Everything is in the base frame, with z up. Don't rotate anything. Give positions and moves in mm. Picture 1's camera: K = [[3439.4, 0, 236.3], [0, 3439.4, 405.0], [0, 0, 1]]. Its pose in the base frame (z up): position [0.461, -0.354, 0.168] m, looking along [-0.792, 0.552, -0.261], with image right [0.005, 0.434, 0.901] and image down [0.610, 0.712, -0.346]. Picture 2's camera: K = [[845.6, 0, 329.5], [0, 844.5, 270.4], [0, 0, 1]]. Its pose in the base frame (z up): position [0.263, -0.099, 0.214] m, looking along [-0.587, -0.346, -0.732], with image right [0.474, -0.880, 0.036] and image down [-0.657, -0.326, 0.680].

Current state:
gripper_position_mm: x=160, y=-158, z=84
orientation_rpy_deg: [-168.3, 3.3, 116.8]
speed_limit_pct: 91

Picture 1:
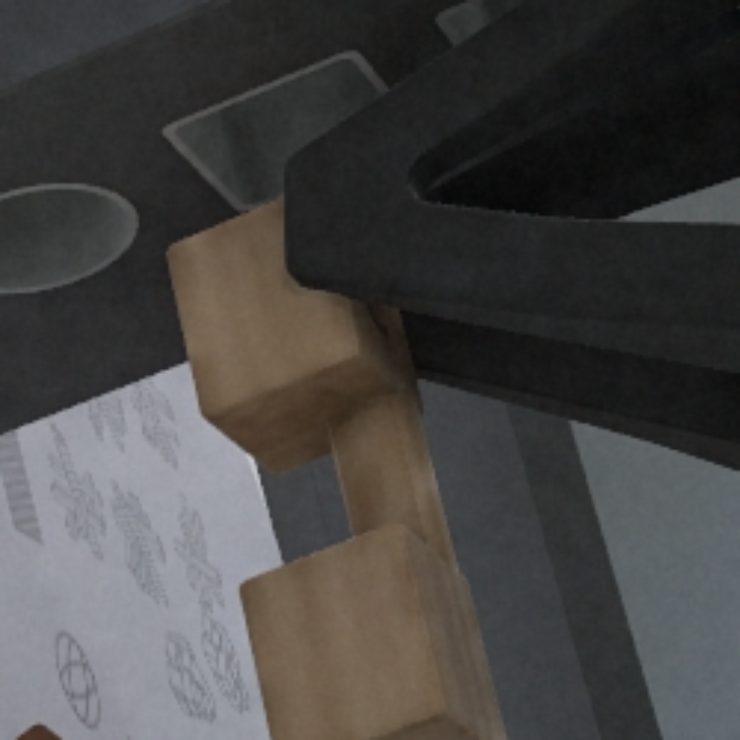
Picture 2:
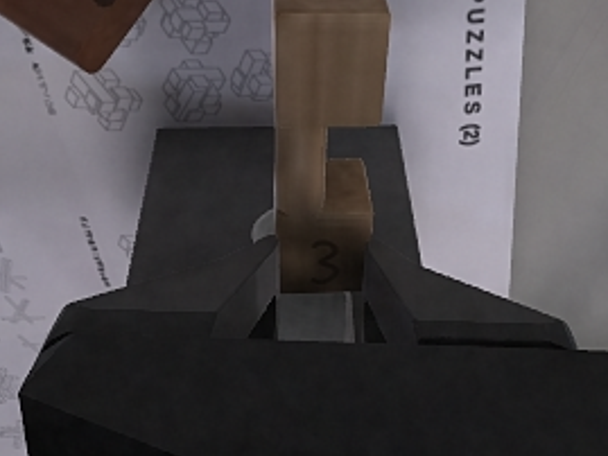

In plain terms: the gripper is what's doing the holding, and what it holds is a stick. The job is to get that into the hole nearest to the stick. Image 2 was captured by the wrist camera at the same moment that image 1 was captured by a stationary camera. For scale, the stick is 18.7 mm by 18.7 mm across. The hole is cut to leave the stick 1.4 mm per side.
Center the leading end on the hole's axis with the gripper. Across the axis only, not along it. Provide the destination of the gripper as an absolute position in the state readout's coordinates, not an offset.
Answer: x=158, y=-154, z=88
